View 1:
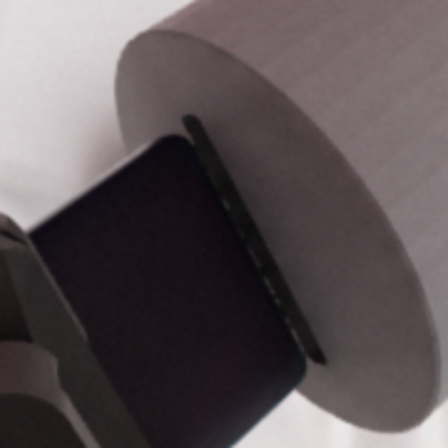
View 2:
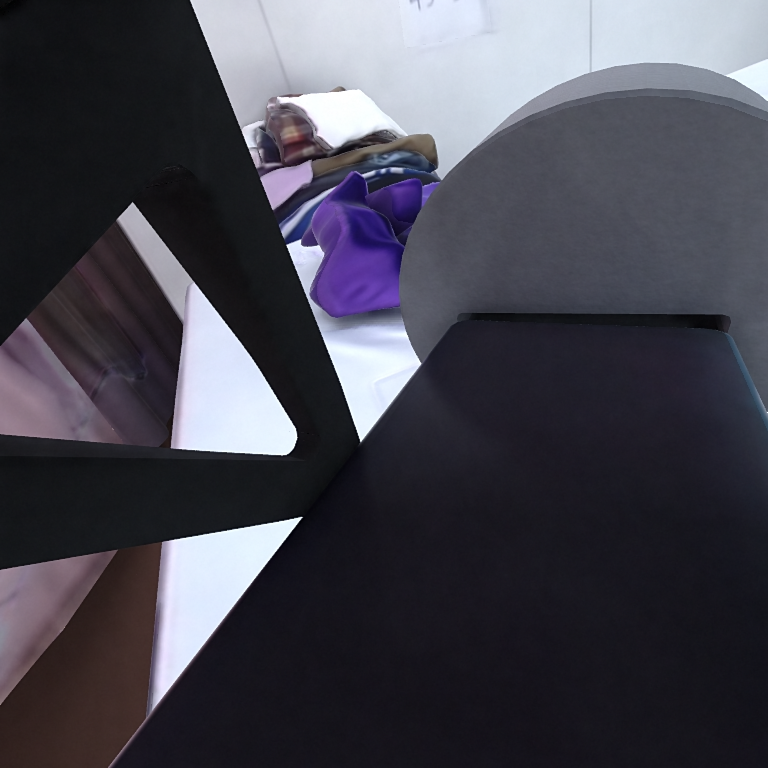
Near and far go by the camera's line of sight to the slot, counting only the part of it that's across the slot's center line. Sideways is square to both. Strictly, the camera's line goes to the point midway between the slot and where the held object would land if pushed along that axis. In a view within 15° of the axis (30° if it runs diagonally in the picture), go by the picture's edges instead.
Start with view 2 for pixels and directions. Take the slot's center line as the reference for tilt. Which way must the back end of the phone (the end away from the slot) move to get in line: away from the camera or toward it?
Away from the camera
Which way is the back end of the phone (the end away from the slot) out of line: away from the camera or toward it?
Toward it
